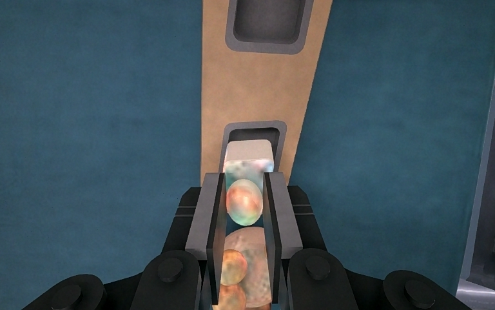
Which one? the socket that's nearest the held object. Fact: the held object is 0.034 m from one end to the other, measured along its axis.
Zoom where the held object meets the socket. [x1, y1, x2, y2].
[180, 80, 350, 250]
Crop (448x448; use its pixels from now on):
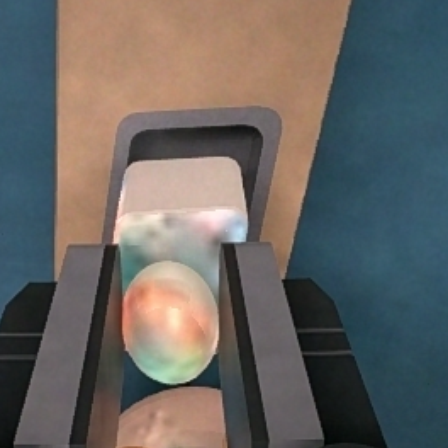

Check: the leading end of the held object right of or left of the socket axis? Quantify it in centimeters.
left, 0.22 cm

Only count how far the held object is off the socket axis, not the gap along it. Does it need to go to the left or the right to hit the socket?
right

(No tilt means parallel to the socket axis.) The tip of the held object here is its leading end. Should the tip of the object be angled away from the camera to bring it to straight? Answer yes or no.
no

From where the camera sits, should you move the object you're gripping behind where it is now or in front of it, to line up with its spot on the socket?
In front

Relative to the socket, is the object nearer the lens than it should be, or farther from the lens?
Farther

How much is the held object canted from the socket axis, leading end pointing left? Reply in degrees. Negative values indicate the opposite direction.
-0.2

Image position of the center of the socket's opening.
(185, 198)

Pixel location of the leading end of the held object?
(172, 222)

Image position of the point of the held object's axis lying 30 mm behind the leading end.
(168, 330)

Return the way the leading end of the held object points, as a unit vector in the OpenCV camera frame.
[0.01, -0.48, 0.88]

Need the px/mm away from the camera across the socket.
4.6

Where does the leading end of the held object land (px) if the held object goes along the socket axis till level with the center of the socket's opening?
(172, 211)

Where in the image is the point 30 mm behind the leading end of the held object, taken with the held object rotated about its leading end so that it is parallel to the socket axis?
(169, 342)
